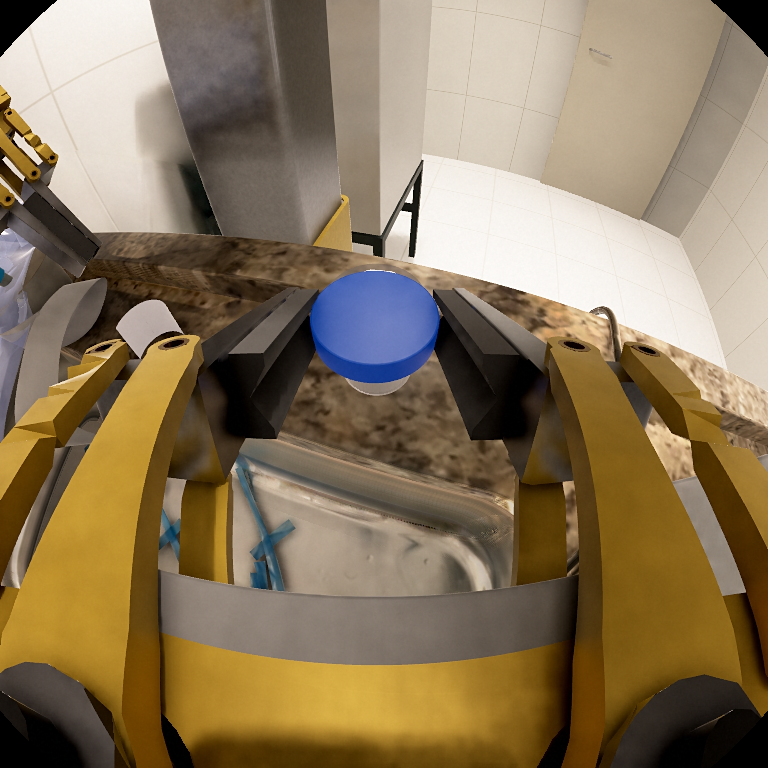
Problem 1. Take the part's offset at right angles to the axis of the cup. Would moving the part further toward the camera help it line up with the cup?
No

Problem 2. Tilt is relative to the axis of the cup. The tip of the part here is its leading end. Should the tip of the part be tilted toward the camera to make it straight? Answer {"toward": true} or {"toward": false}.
{"toward": false}
